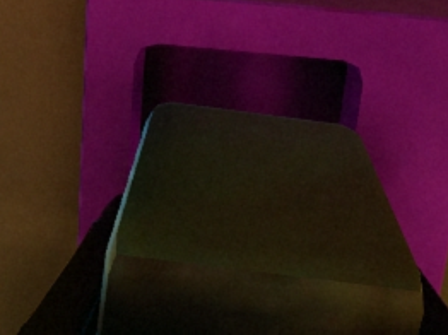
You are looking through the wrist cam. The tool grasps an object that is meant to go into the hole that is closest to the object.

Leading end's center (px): x=241, y=197
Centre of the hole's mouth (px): x=240, y=155
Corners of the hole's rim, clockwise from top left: x=135, y=41, x=366, y=62, x=336, y=259, x=123, y=241
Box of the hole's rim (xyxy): [123, 41, 366, 259]
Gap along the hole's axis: 3.5 mm
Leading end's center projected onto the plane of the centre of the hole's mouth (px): x=241, y=184
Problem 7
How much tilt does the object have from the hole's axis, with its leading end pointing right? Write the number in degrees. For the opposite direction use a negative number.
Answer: -1
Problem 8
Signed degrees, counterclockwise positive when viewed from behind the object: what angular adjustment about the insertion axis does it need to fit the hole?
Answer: +3
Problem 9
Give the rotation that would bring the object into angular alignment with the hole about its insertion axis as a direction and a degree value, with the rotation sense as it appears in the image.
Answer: anticlockwise 3 deg
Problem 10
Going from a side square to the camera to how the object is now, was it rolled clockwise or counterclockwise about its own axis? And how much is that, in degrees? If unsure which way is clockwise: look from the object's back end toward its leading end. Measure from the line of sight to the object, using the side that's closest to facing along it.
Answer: 10° clockwise
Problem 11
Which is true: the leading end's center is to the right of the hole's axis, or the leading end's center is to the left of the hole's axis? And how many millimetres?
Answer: 0.2 mm right
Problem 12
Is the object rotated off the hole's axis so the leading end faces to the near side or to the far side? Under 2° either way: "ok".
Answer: ok
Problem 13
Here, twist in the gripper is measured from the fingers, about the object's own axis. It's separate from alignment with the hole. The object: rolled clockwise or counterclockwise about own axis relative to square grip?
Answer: Clockwise
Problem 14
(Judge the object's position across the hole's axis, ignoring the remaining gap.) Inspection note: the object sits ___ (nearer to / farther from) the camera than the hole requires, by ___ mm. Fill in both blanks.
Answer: Farther from, 6.6 mm
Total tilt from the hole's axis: 1°
